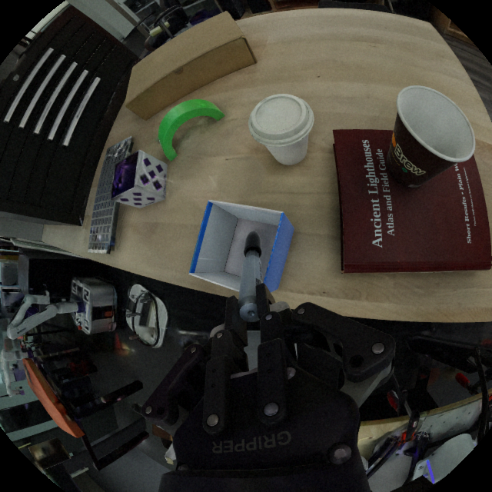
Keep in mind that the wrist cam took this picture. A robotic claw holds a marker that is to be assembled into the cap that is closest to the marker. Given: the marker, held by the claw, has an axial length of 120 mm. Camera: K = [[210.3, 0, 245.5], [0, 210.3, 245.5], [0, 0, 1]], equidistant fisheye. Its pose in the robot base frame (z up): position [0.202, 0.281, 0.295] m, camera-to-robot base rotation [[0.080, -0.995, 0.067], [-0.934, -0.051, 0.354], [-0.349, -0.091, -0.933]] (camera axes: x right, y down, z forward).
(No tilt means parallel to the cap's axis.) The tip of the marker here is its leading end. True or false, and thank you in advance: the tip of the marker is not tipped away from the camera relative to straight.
False

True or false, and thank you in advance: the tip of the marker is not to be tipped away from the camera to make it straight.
True

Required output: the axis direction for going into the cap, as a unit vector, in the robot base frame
[0.55, 0.28, -0.79]

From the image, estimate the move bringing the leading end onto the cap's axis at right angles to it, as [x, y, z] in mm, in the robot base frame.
[2.2, -0.5, 1.4]

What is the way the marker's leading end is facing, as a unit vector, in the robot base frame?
[0.38, 0.32, -0.87]
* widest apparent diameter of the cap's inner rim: 14 px
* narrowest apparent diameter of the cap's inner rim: 12 px
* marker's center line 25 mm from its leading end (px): (252, 263)
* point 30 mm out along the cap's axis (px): (251, 266)
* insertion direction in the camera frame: [0.06, -0.49, 0.87]
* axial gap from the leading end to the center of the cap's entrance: 3 mm
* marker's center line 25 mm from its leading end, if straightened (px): (251, 267)
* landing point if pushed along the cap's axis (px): (252, 254)
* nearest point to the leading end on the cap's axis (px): (252, 254)
